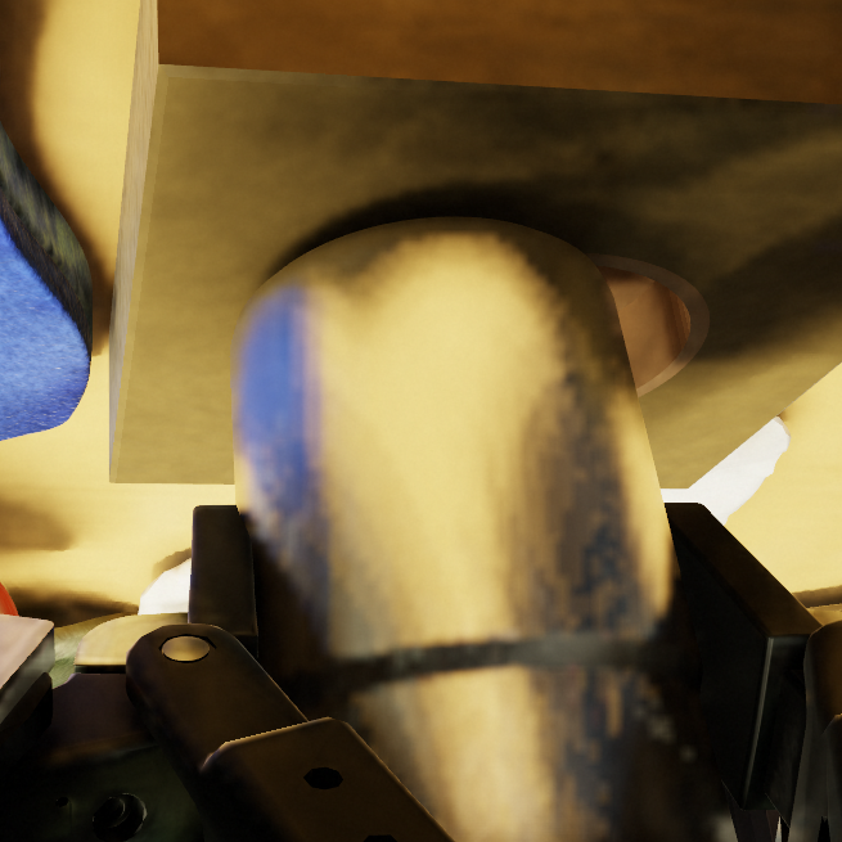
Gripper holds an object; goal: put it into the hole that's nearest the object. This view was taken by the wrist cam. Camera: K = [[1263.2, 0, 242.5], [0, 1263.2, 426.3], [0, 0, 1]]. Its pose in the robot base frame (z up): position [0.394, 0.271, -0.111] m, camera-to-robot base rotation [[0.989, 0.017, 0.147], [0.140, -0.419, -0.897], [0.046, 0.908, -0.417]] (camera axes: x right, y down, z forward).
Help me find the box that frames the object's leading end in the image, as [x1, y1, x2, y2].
[244, 207, 590, 390]

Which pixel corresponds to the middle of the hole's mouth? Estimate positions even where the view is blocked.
[506, 358]

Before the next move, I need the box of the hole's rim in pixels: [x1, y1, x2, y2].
[330, 263, 690, 431]

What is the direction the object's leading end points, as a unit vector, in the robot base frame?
[-0.01, -0.02, -1.00]

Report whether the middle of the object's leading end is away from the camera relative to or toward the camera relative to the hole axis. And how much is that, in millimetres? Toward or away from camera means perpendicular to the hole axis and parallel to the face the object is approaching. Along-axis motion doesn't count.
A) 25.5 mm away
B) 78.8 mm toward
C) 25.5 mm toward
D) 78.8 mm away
C

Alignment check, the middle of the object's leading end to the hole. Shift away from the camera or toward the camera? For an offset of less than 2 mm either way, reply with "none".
away

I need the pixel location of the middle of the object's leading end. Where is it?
[415, 310]

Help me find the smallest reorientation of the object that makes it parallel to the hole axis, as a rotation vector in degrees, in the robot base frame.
[1, 0, 0]

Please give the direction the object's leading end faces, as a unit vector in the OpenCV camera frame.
[-0.06, -0.90, 0.44]

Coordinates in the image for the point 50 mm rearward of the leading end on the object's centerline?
[462, 656]

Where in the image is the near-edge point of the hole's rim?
[499, 267]

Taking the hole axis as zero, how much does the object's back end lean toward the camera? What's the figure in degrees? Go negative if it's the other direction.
1.0

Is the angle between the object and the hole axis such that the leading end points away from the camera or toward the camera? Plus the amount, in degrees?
away, 1.0°

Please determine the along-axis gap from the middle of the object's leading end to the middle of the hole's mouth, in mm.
3.2 mm

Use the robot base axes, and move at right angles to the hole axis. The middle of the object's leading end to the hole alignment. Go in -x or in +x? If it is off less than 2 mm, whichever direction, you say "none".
+x

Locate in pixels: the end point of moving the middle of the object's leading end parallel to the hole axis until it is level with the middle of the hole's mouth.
[413, 290]

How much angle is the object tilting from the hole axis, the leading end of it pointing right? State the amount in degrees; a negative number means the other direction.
-0.9

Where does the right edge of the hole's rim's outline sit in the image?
[690, 332]

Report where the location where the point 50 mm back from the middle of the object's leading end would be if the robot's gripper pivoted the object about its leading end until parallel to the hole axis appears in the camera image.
[456, 658]

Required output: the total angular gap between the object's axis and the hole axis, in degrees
1.3°
